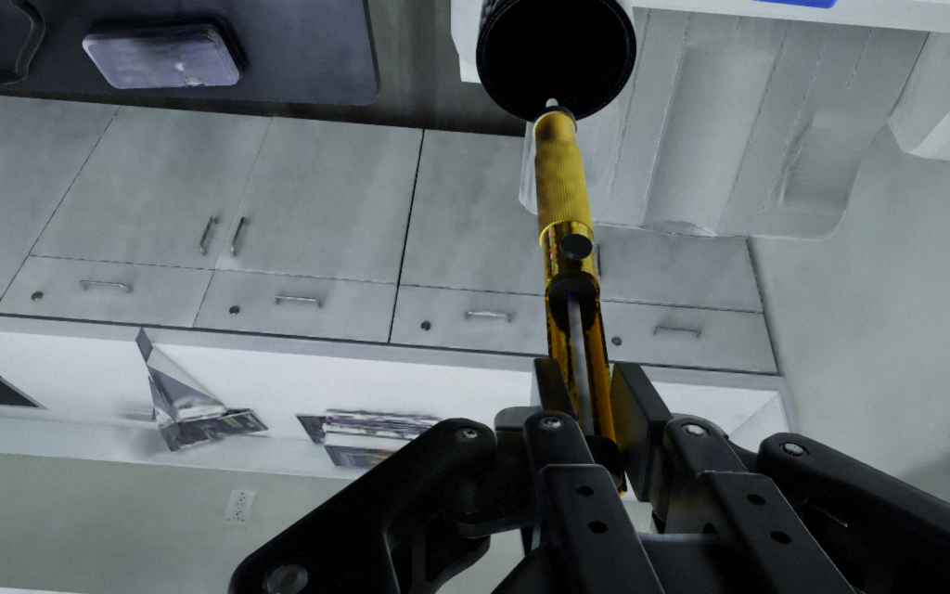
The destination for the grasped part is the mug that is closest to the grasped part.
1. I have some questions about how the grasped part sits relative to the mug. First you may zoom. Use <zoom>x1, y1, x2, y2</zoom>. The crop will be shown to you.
<zoom>360, 0, 670, 310</zoom>
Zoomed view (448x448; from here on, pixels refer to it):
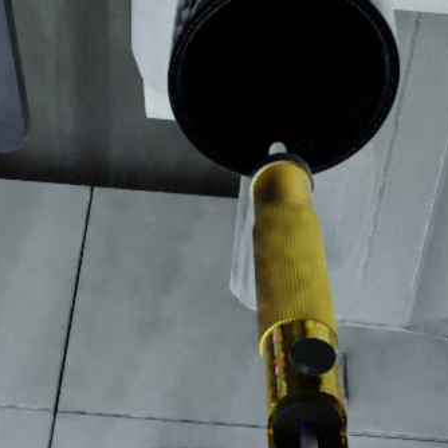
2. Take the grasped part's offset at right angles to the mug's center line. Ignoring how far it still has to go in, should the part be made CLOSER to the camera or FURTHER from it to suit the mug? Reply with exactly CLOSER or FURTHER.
FURTHER
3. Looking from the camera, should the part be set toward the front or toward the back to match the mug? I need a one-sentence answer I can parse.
It should be set toward the back.
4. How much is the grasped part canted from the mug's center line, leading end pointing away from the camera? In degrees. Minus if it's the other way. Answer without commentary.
8
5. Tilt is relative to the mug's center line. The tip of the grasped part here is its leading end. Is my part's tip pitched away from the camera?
Yes.
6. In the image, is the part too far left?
Yes
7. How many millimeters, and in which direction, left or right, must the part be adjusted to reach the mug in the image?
1.3 mm, right
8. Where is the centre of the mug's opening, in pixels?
[281, 90]
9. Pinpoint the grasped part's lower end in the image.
[277, 149]
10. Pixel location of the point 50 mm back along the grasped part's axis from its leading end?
[287, 239]
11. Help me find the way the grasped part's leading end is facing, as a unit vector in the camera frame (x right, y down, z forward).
[0.03, -0.75, 0.66]
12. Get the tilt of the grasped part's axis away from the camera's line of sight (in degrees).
30°
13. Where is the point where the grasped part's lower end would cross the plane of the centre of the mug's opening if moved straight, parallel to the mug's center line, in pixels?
[277, 55]
